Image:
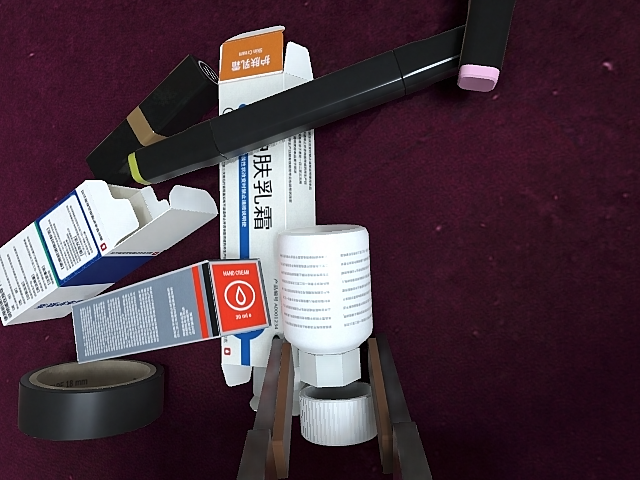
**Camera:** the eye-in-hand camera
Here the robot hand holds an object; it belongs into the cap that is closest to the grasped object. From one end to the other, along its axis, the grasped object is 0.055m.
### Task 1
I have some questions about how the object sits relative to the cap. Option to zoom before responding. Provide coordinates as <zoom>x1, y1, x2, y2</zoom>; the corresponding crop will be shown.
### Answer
<zoom>200, 230, 450, 480</zoom>
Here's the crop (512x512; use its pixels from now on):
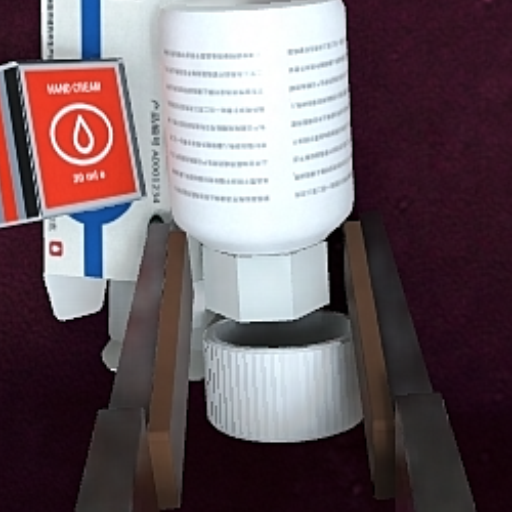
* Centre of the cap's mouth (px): (283, 328)
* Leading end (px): (267, 296)
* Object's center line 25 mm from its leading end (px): (260, 163)
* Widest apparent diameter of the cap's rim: 139 px
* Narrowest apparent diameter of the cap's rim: 36 px
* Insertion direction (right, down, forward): [0.06, 1.00, -0.05]
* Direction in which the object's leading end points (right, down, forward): [0.06, 0.99, 0.11]
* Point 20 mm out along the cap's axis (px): (276, 217)
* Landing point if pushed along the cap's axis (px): (269, 325)
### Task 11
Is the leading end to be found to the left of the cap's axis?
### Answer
Yes
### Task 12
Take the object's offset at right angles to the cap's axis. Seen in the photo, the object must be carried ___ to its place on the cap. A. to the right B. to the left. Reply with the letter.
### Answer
A
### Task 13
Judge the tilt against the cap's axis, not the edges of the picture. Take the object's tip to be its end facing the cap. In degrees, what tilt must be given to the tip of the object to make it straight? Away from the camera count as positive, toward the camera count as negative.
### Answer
-9°
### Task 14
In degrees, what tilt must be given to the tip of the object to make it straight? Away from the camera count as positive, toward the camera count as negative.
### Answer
-9°
